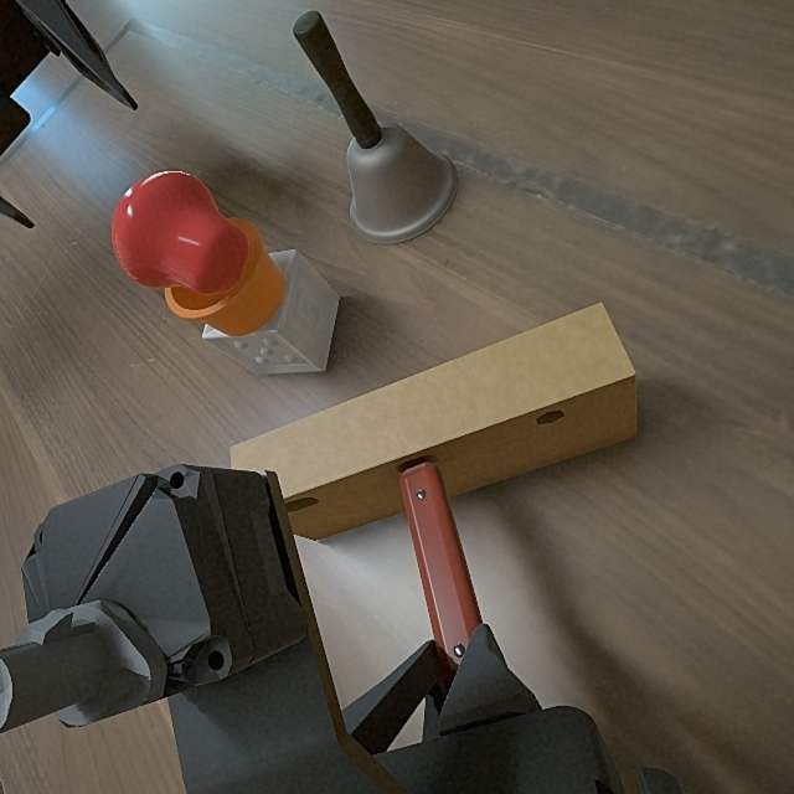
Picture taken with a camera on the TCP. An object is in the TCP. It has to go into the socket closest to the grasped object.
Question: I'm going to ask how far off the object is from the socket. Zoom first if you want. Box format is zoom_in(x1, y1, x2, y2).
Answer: zoom_in(290, 400, 530, 640)
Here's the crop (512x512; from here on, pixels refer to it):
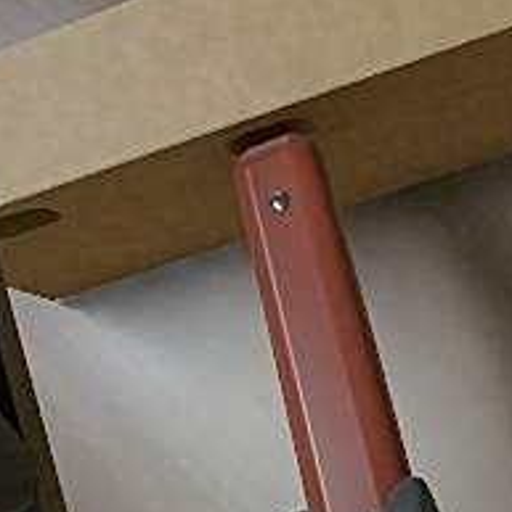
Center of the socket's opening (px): [269, 136]
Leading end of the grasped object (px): [273, 146]
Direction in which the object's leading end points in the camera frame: [-0.20, -0.80, 0.57]
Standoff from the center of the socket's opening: 4 mm
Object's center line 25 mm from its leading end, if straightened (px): [304, 273]
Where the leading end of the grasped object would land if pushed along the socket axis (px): [269, 129]
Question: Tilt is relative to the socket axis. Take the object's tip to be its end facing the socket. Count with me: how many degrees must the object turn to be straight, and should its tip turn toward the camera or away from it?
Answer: 6 degrees, toward the camera.
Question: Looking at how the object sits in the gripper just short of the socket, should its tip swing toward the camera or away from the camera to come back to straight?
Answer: Its tip should swing 6° toward the camera.
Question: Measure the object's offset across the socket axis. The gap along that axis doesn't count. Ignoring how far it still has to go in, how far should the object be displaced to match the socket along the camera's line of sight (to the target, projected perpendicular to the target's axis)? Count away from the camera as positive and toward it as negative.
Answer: +4 mm
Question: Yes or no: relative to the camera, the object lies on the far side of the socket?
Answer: No
